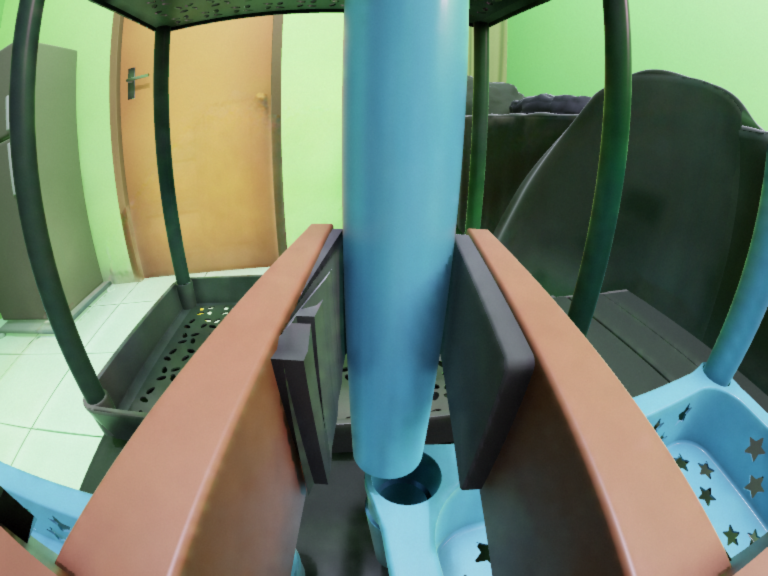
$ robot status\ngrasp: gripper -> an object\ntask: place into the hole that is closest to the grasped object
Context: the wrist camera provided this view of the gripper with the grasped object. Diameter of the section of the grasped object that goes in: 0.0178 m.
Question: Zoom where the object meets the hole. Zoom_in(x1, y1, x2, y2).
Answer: zoom_in(160, 170, 540, 550)
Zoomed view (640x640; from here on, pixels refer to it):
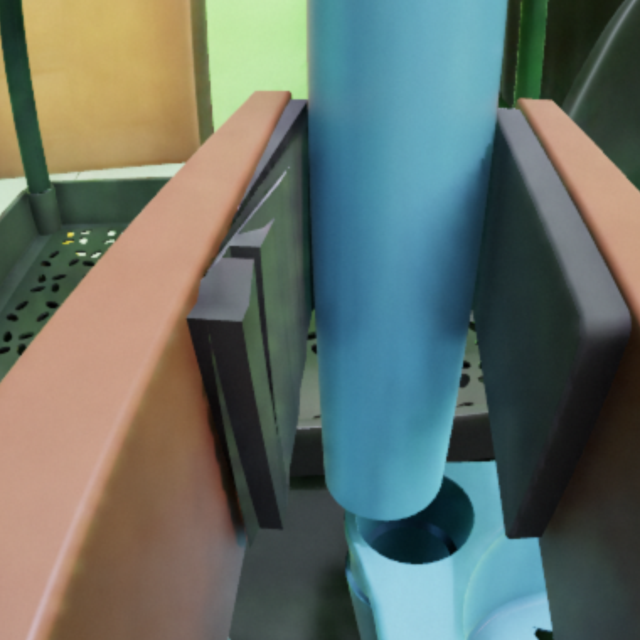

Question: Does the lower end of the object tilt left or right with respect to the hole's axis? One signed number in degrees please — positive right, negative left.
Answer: 0.1

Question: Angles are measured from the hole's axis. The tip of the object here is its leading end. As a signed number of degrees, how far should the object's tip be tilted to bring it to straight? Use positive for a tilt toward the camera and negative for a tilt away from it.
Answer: -3.6°

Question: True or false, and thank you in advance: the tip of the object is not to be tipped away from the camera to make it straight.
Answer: False

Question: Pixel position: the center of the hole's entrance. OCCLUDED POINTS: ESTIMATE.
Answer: [415, 513]

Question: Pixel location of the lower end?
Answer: [383, 479]

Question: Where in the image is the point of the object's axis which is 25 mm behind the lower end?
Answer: [390, 353]

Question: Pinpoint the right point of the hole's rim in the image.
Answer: [474, 516]

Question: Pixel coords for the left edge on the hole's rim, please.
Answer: [356, 508]

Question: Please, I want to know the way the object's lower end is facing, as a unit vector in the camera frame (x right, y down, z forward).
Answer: [-0.03, 0.93, 0.38]

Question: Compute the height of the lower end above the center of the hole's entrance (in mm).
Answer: 9.7

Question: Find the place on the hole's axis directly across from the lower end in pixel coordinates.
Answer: [419, 480]

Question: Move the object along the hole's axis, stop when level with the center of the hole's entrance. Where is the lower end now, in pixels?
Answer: [381, 512]
